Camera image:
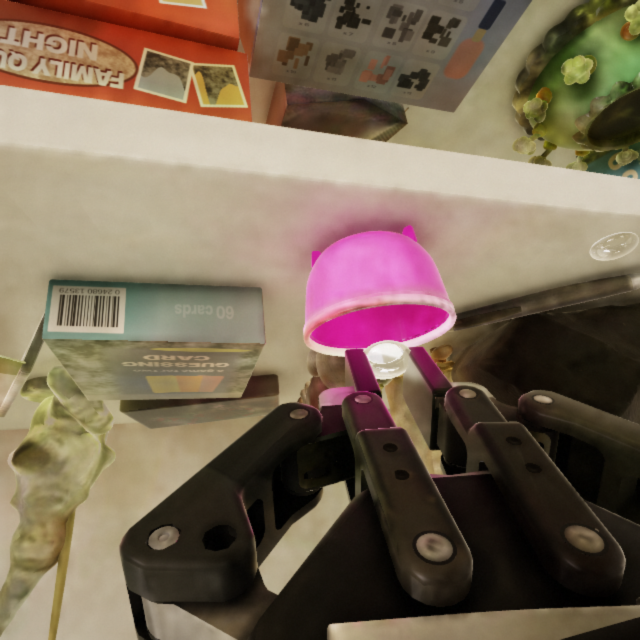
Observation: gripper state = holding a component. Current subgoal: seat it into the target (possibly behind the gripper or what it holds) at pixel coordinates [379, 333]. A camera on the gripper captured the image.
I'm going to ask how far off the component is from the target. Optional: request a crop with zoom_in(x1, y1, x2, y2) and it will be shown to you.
zoom_in(220, 160, 510, 450)
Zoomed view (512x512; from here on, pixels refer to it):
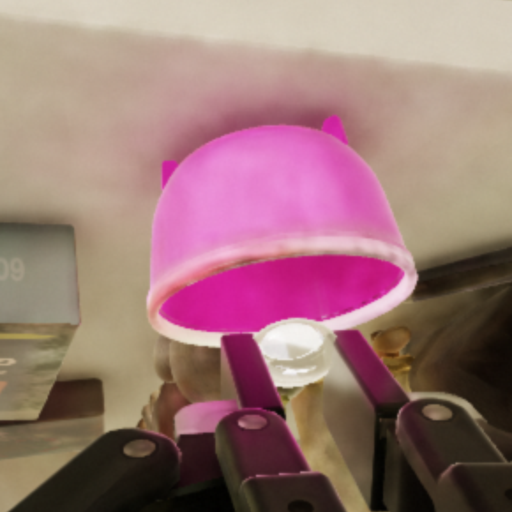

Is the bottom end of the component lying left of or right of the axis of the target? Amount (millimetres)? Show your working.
Leading end at (290, 341), target at (281, 306)
Gap along the axis ≈ 8.1 mm
Pushed straight in, it lands at (284, 306)
Its miss has a component of 2.9 px right
Scale that way ≈ 4.65 px/mm
Offset = 2.9 / 4.65 = 0.6 mm
Final answer: Right, 0.6 mm

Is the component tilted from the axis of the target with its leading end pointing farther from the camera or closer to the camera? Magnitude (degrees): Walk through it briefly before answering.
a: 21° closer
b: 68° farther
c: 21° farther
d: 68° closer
If it were straight, the component would be seen about 74° from end-on
It's seen about 53° from end-on
Its tail end leans 74 - 53 = 21° closer to the camera, so its leading end points farther from the camera
Final answer: c

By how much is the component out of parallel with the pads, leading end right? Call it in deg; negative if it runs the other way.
1
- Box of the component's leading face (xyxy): [246, 313, 333, 367]
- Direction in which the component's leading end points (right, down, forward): [-0.06, -0.74, 0.67]
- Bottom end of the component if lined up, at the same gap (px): (287, 342)
